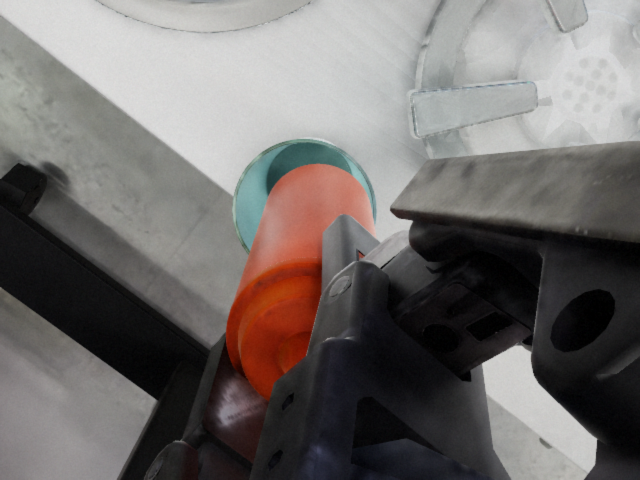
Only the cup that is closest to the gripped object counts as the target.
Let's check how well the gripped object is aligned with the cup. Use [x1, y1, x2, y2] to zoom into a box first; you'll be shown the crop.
[180, 20, 550, 390]
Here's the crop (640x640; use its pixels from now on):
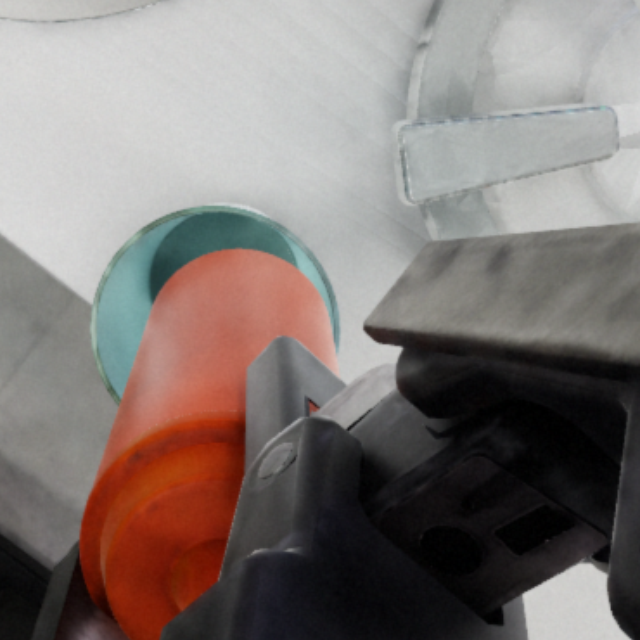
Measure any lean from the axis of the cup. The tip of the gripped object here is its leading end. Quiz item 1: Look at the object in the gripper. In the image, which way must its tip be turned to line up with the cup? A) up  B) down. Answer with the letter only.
B
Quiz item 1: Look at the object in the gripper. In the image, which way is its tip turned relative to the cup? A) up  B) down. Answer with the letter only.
A
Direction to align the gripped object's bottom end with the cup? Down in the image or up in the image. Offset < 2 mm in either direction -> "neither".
neither
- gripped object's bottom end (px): [239, 337]
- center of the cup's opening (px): [215, 332]
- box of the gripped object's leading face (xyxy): [147, 247, 331, 422]
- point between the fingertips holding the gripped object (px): [222, 494]
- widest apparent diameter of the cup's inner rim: 239 px
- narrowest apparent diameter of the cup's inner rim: 233 px
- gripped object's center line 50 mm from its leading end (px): [231, 442]
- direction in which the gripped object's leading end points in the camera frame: [0.02, -0.34, 0.94]
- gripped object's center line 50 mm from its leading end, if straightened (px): [234, 400]
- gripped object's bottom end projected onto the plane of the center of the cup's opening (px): [239, 332]
